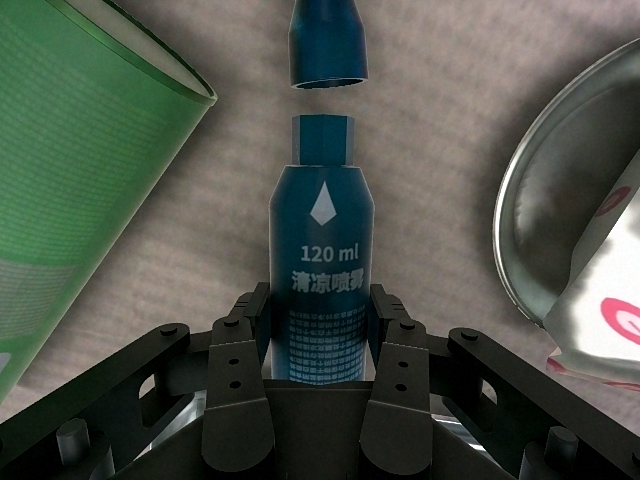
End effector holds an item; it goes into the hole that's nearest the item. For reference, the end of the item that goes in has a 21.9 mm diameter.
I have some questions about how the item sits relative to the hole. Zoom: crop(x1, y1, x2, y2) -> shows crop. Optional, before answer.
crop(200, 60, 470, 330)
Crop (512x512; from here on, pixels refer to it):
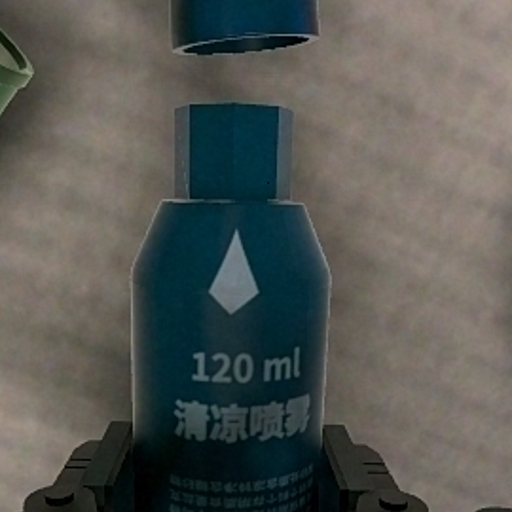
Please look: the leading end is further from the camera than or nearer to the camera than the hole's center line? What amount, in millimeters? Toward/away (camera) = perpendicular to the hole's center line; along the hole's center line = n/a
Hard to tell from this view: probably between 14.0 mm nearer and 0.0 mm. I'd look again from closer, or from another side.
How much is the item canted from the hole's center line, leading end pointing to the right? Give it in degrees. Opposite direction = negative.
6
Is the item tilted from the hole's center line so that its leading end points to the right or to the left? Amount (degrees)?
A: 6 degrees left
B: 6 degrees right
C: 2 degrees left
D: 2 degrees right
B
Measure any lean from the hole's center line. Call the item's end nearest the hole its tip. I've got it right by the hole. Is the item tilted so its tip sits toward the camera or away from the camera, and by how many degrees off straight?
Tip away from the camera, 5°
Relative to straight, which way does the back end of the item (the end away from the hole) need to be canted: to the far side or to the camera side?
Far side
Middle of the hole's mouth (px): (245, 45)
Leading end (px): (234, 110)
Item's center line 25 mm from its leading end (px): (231, 236)
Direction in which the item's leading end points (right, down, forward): [0.02, -0.97, -0.24]
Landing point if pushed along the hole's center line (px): (229, 45)
